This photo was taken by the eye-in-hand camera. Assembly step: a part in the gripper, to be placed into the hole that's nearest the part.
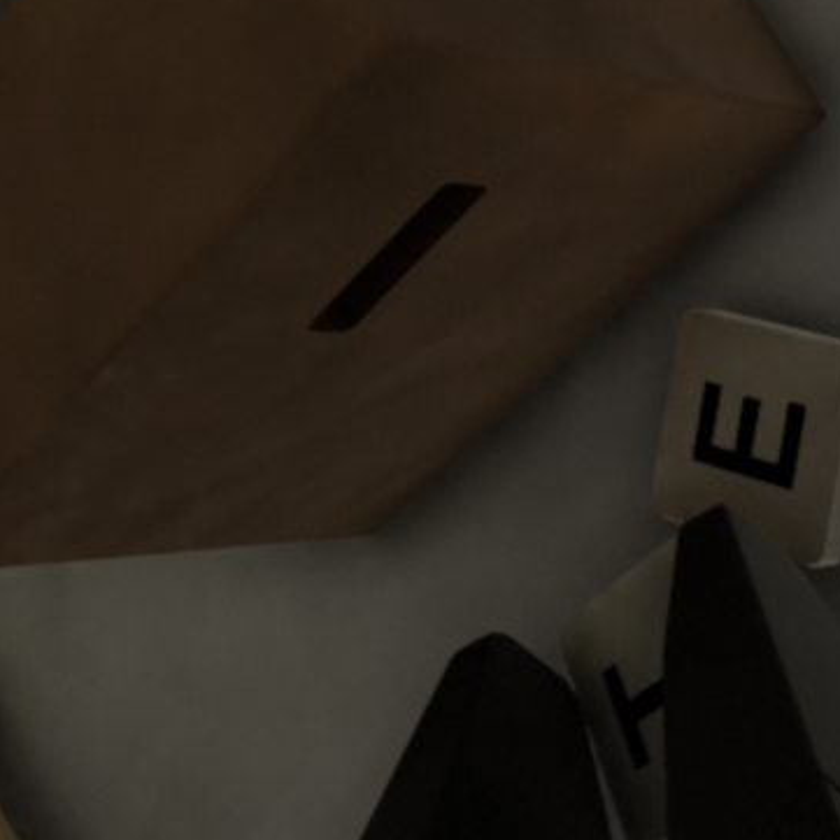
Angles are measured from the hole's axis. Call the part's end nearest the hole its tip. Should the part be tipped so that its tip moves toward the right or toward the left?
Its tip should move toward the left.
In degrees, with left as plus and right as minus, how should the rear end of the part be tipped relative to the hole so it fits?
-7°
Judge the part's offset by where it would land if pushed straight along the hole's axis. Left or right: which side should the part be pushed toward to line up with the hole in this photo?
left
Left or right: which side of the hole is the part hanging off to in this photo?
right
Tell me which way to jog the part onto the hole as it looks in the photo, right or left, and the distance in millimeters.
Left, 6.0 millimeters
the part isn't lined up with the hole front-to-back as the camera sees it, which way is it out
back, away from the camera
